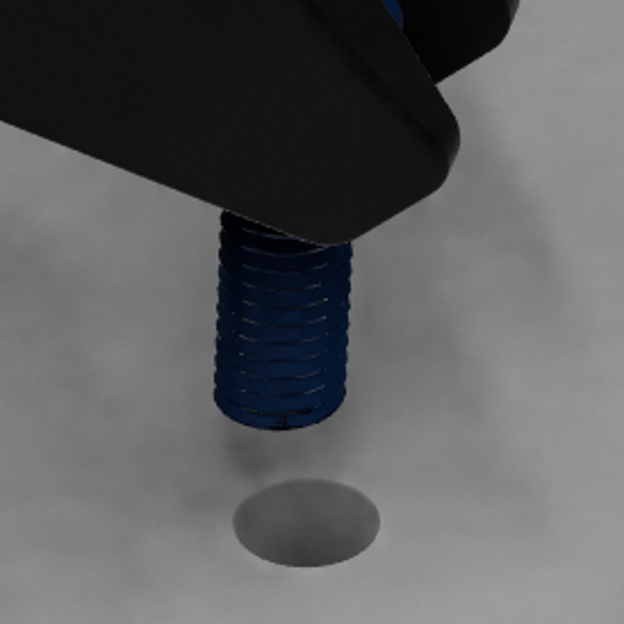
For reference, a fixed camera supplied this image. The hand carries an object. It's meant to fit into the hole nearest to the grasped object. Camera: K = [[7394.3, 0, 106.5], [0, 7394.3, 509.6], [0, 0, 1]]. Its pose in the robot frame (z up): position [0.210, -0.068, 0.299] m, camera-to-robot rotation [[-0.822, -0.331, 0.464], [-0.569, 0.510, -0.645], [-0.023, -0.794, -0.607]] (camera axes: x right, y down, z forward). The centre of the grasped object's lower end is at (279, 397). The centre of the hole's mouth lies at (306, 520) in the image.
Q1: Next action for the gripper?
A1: Swing the object's tail end 2.6° to the left and 2.8° toward the viewer, pivoting on its lower end. Shift the object 2 mm to the right and 3 mm toward the viewer. Then push it straight in.
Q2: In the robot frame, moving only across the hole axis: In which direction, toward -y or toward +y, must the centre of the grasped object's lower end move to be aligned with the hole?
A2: +y
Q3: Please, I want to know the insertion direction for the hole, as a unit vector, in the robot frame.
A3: [0.00, 0.00, -1.00]
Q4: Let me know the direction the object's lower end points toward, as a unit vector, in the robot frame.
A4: [0.01, 0.07, -1.00]
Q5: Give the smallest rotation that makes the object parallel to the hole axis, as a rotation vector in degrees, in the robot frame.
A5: [-4, 1, 0]
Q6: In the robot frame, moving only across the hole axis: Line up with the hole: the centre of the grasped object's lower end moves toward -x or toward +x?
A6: -x
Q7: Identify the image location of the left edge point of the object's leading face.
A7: (213, 395)
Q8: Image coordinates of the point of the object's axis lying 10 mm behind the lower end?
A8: (285, 260)
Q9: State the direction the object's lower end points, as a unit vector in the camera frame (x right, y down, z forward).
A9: [-0.02, 0.82, 0.57]
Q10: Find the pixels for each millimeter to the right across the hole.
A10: 16.2
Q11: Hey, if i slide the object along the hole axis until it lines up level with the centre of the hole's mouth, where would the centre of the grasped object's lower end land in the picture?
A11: (280, 487)
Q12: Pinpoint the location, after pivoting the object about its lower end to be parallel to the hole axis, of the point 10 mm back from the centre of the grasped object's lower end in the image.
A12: (277, 265)
